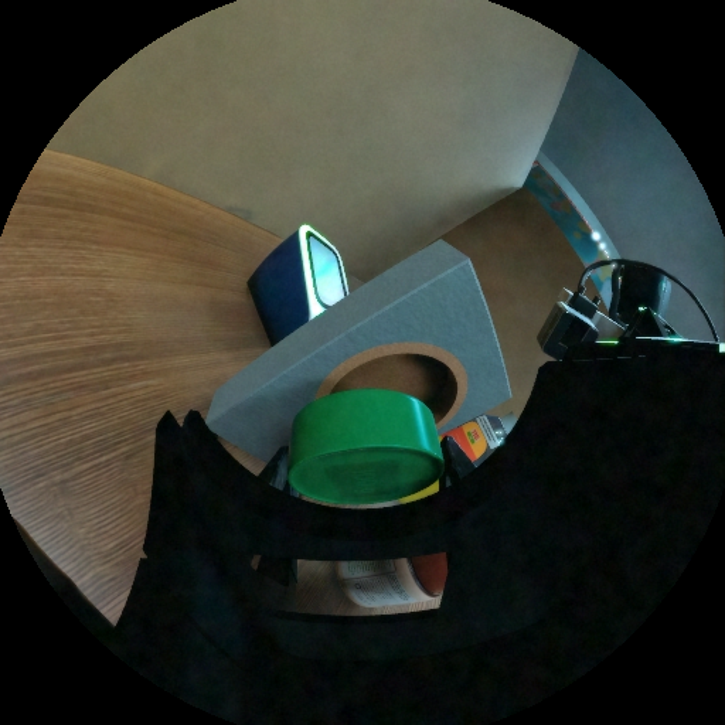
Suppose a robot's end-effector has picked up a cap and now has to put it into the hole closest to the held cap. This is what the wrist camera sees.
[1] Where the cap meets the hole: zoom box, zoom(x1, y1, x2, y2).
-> zoom(130, 220, 520, 610)
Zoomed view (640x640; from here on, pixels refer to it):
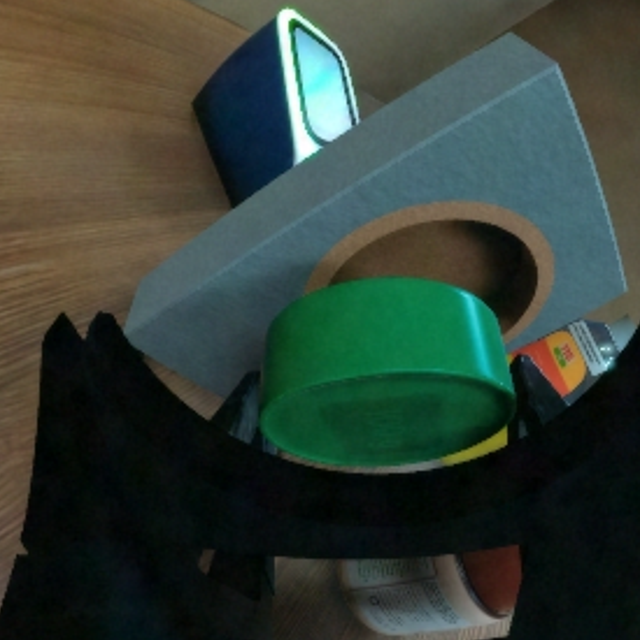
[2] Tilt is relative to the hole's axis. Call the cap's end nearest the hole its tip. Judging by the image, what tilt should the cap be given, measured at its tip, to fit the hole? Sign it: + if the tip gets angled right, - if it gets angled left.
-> -4°
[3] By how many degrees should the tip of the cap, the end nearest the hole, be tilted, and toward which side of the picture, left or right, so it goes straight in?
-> 4° to the left
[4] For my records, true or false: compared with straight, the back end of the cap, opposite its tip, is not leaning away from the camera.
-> False
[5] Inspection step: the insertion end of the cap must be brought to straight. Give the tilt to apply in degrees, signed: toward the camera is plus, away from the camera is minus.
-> -3°
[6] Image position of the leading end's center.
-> (382,353)
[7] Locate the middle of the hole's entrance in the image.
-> (433,306)
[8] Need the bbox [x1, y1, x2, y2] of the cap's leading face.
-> [263, 277, 498, 402]
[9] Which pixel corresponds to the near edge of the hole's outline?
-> (422,222)
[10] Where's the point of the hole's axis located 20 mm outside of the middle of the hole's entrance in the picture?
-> (447,360)
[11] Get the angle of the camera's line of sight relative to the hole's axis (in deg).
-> 51°
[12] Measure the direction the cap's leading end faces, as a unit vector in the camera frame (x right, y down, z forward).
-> [-0.06, -0.68, 0.73]
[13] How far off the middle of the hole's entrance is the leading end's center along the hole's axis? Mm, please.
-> 15 mm
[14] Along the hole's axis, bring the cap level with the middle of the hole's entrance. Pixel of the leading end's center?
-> (376,315)
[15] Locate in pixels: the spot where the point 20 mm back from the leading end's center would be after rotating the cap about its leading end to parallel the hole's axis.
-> (391,416)
